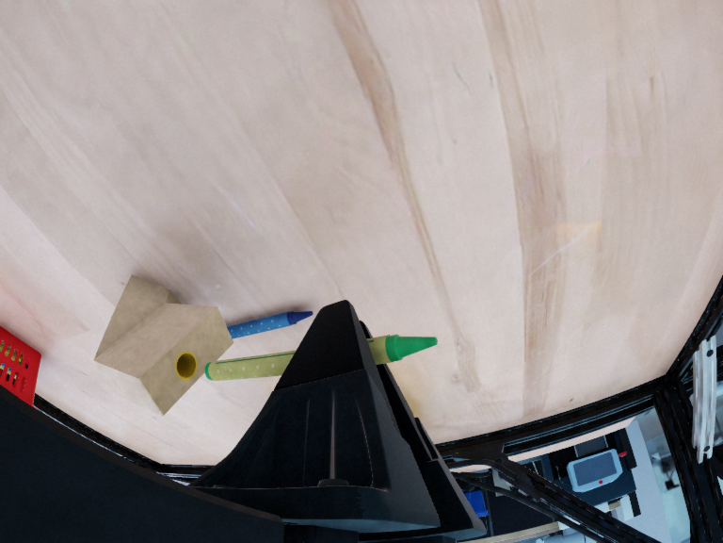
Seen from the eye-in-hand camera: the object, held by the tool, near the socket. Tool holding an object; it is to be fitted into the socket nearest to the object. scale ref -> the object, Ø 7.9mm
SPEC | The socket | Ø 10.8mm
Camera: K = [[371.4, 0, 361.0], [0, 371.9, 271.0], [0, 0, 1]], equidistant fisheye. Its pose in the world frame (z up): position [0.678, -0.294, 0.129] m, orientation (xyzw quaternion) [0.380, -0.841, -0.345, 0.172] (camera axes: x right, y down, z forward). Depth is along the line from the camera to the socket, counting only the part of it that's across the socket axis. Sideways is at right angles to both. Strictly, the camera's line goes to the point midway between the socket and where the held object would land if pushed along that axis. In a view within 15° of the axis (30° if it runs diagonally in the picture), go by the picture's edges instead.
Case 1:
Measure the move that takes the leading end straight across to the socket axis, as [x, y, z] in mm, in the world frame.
[-0.1, 0.1, 0.1]

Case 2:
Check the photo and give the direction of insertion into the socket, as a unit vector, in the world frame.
[0.35, 0.89, -0.31]

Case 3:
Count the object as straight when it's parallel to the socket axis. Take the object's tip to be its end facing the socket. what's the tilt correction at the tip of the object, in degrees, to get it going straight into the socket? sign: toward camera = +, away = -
+4.5°

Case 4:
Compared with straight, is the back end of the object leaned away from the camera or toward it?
Toward the camera

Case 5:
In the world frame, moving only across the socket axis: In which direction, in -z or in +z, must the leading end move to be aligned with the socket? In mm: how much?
0 mm

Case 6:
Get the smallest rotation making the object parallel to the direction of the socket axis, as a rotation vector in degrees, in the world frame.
[-9, 1, -8]
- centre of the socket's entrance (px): (186, 365)
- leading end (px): (211, 371)
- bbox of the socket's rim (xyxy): [176, 353, 195, 378]
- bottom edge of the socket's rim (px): (184, 377)
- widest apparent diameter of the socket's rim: 25 px
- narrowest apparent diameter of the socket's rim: 19 px
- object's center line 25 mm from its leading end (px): (255, 366)
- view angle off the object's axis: 39.9°
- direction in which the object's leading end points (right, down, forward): [-0.88, 0.23, 0.41]

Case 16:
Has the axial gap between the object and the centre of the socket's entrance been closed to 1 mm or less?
no
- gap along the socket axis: 17 mm
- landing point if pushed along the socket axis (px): (186, 365)
